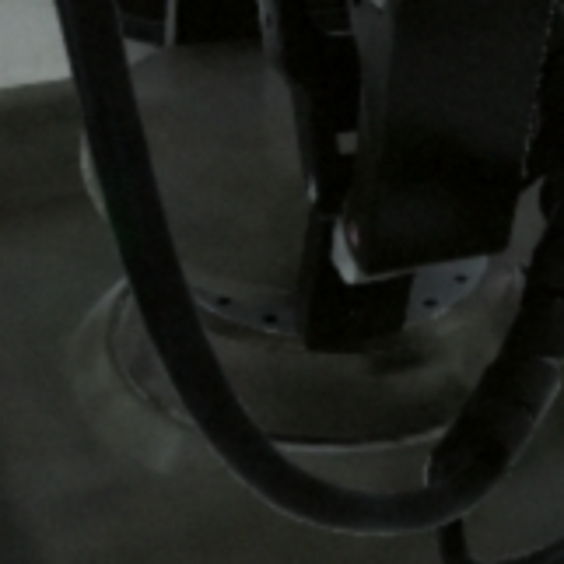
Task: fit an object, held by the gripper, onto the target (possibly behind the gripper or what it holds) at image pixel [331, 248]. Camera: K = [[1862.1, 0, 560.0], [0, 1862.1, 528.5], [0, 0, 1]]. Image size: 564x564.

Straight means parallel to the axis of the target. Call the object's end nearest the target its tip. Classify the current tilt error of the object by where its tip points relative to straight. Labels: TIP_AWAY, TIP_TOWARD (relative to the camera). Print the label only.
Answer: TIP_AWAY
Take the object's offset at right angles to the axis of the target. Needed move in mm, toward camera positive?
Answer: 8 mm
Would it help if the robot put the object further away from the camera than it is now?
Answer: No
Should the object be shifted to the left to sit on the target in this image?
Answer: No
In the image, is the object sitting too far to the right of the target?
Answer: No
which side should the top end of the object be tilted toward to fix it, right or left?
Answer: left
